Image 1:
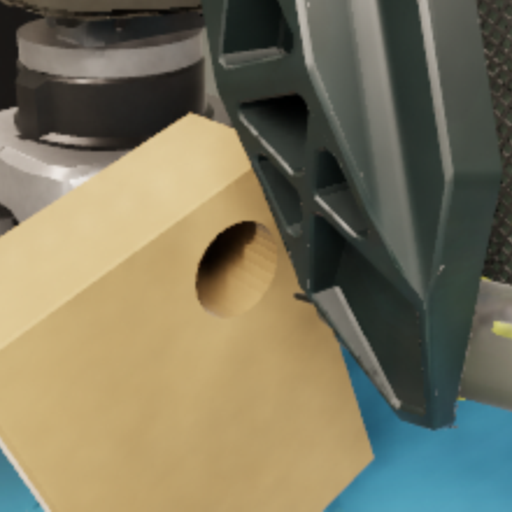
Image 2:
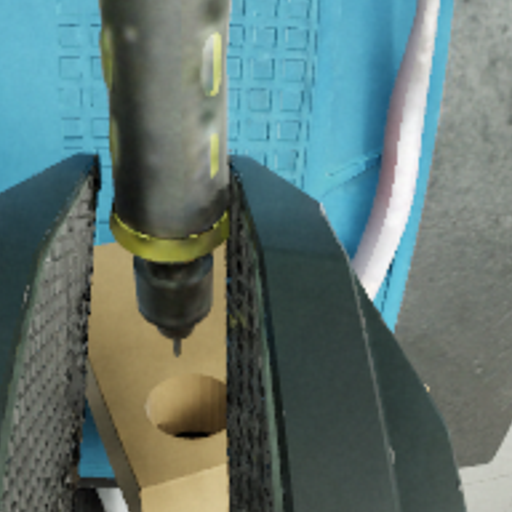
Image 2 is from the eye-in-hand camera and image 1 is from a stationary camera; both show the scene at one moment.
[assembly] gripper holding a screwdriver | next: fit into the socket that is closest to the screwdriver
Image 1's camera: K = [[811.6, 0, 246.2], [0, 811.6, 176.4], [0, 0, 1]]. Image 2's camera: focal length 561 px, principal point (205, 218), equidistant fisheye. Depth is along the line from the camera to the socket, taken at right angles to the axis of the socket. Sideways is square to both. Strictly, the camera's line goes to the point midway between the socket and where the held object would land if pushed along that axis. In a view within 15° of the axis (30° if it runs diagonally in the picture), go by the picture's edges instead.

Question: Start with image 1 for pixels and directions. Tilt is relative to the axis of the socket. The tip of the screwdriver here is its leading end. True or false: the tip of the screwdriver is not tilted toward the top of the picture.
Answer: True

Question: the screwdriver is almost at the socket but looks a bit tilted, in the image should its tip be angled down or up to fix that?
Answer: its tip should be angled up.

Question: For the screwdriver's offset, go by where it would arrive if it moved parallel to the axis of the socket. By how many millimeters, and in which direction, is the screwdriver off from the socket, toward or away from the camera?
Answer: 2.0 mm away from the camera

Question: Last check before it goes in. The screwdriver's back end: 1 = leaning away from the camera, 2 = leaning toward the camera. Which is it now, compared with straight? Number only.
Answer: 2

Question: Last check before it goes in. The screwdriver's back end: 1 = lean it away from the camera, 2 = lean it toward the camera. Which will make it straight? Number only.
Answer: 1

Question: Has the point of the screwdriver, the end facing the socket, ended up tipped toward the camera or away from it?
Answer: Away from it

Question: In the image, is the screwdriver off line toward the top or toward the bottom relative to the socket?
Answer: Toward the top

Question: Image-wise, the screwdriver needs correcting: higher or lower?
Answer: Lower

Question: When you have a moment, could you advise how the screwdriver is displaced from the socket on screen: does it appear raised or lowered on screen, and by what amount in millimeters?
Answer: Raised, 1.0 mm
